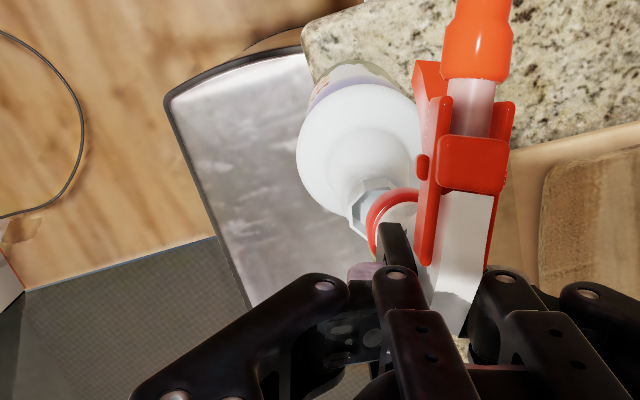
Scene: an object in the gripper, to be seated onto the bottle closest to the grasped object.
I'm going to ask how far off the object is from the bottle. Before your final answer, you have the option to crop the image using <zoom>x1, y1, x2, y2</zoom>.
<zoom>210, 70, 540, 400</zoom>
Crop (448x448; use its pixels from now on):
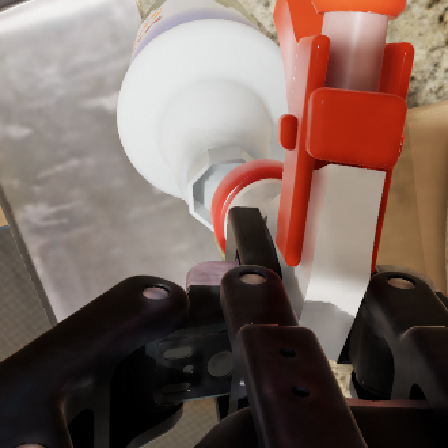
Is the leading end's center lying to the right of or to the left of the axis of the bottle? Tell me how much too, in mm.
Right, 9.8 mm
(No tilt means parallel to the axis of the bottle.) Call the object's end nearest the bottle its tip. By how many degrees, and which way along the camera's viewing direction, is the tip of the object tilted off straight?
11.8° away from the camera
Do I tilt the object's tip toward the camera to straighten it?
Yes.
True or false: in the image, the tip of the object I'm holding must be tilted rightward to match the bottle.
True
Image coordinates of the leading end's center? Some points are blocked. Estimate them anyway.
[264, 211]
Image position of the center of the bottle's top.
[227, 196]
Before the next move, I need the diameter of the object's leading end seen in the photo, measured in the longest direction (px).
107 px
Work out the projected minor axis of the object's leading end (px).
103 px
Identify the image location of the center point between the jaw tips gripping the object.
[281, 243]
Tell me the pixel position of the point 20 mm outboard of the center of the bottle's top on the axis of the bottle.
[233, 223]
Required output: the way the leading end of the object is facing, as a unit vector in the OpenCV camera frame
[0.02, -0.18, 0.98]
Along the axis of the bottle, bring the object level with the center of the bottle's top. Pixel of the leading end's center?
[258, 193]
